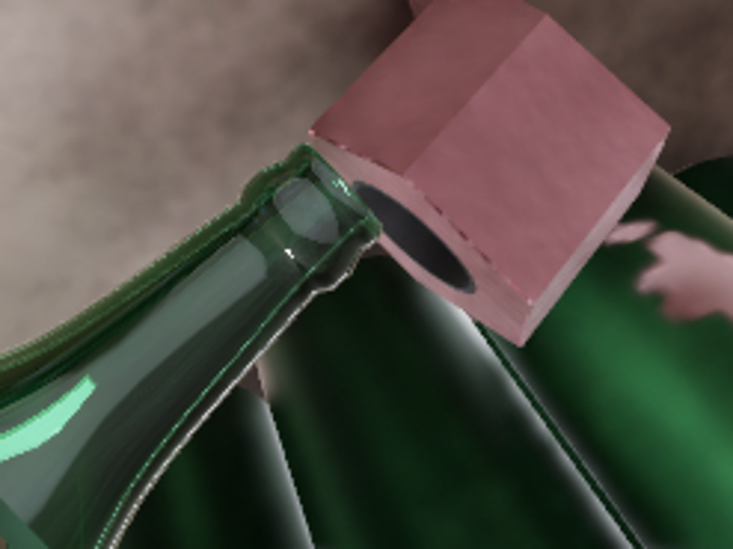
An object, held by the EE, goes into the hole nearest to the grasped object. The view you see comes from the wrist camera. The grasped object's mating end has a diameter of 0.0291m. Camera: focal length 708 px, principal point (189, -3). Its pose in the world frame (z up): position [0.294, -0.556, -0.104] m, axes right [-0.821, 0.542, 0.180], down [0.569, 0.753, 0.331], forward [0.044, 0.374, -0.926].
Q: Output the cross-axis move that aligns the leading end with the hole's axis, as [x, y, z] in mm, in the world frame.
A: [-3.2, 14.8, 9.1]

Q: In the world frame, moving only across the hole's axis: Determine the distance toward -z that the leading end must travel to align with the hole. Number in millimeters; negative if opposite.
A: -9.1

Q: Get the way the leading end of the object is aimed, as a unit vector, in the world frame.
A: [-0.99, -0.05, -0.15]

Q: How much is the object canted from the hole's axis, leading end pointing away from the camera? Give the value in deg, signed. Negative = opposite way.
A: -9

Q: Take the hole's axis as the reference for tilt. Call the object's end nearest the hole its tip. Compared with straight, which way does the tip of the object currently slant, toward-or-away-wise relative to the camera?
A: Toward the camera

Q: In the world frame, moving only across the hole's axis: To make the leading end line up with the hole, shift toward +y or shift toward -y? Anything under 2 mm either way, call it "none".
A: +y

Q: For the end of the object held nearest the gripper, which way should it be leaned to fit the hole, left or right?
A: right

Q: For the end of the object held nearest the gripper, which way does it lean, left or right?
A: left

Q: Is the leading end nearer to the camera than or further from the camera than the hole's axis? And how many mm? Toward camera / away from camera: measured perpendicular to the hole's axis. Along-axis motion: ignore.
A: Unclear from this view: somewhere between 11.0 mm nearer and 0.0 mm. A closer look or another angle would help.

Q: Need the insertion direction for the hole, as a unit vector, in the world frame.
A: [-0.95, 0.00, -0.33]

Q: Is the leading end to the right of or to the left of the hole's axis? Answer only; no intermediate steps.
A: Left

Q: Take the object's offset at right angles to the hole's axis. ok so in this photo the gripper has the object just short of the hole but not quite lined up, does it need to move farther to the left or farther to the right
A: farther to the right
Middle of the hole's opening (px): (410, 236)
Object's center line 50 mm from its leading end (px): (172, 337)
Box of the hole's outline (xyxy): [356, 185, 470, 288]
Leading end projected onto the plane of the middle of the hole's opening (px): (351, 176)
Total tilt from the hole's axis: 11 degrees
